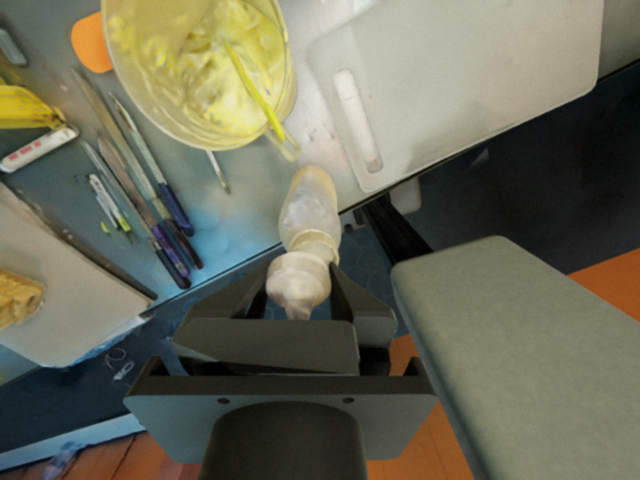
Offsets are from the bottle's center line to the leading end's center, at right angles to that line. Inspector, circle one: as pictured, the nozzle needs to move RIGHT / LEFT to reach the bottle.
Right
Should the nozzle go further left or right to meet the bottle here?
right
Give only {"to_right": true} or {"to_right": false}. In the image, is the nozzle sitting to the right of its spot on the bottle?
{"to_right": false}
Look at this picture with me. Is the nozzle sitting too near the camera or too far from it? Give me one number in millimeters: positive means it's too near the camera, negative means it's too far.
-2.5 mm
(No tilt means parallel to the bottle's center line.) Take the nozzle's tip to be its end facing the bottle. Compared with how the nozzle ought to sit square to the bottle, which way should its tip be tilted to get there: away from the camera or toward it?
Away from the camera
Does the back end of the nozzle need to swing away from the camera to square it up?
No
